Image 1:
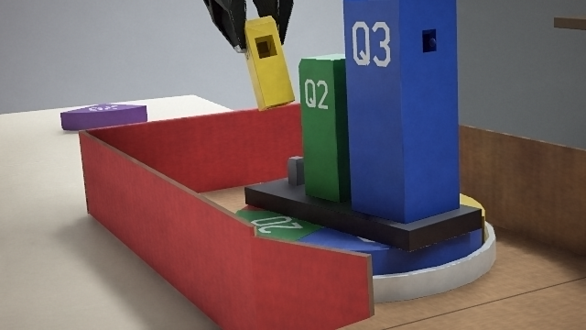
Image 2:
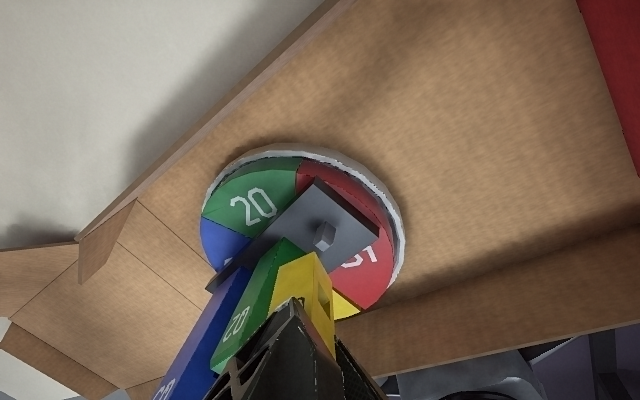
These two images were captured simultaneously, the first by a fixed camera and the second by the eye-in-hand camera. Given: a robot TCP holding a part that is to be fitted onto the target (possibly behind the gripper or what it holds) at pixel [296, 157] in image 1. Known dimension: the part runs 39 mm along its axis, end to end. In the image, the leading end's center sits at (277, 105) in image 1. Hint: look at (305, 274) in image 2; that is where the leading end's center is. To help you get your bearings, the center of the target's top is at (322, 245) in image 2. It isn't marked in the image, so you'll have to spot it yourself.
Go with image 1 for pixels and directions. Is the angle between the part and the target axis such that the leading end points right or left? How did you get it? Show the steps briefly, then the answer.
Leading end at (277, 105)
30 mm back along its center line: (260, 40)
If it were straight, that would be at (273, 37)
The difference has a component of 13.1 px left
At about 2.27 px/mm, that's 13.1 / 2.27 = 5.8 mm
Its rear end leans asin(5.8 / 30) = 11° that way, so its leading end points right
Answer: Right
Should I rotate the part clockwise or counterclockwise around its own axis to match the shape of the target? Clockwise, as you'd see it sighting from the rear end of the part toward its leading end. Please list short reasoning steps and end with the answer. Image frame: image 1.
Across its leading end, its midline runs from (262, 109) to (291, 102)
Matched to the target, that would run from (264, 108) to (289, 103)
So it's rolled about 22° clockwise
Answer: Counterclockwise
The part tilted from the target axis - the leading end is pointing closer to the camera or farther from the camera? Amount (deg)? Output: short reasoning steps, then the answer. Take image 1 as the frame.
If it were straight, the part would be seen about 82° from end-on
It's seen about 95° from end-on
Its rear end leans 95 - 82 = 13° farther from the camera, so its leading end points closer to the camera
Answer: Closer, 13°
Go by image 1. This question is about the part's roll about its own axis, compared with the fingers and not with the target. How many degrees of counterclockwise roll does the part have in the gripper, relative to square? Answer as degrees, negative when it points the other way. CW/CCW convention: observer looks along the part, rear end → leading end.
-13
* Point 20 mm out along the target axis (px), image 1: (294, 113)
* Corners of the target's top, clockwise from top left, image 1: (287, 157), (297, 155), (305, 157), (295, 159)
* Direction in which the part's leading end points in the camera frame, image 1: [0.25, 0.97, -0.01]
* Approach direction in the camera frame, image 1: [0.06, 0.98, 0.21]
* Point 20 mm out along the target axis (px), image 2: (313, 281)
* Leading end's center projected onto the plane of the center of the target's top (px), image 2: (318, 232)
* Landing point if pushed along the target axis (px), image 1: (280, 158)
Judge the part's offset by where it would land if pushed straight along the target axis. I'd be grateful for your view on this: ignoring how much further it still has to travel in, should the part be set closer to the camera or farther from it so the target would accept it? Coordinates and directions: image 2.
farther
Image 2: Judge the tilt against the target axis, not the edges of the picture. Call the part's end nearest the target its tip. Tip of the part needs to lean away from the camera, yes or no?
No
